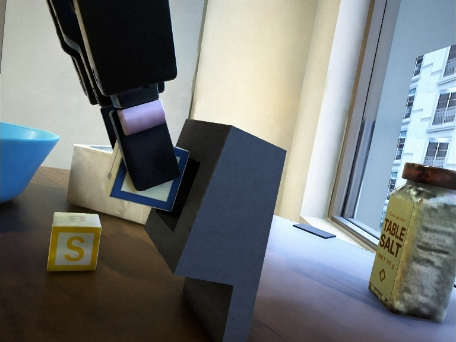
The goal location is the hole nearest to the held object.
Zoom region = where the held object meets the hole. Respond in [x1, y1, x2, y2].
[30, 110, 220, 300]
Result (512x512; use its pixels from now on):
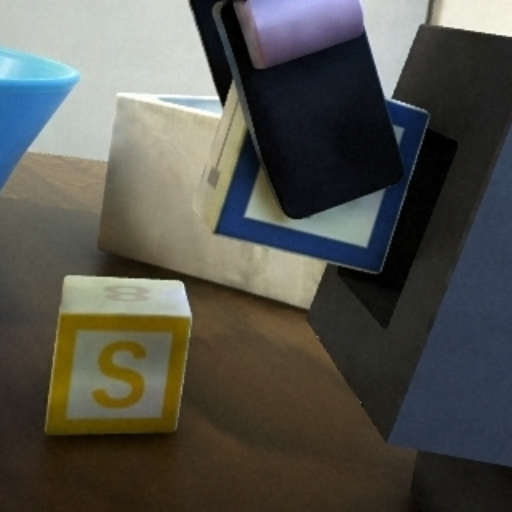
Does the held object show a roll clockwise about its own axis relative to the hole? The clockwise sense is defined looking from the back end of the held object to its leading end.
no
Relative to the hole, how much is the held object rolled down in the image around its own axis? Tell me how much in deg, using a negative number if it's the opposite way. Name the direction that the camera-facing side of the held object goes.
-5
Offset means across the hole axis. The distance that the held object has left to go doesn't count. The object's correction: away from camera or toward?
Toward the camera.
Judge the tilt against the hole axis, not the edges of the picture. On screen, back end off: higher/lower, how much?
Lower, 2°
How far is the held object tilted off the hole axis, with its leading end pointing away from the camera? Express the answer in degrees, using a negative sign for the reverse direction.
-2
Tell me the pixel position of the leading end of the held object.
(382, 184)
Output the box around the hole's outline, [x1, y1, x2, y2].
[335, 114, 459, 332]
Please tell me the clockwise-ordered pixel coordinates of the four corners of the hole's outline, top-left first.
(397, 114), (459, 142), (385, 332), (335, 273)
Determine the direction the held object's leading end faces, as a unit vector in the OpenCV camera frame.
[0.85, 0.28, 0.45]
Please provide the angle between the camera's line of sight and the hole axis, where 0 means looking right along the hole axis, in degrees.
69°
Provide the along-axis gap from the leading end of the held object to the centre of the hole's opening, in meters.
0.0030 m
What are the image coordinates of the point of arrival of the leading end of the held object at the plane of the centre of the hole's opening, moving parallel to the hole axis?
(396, 188)
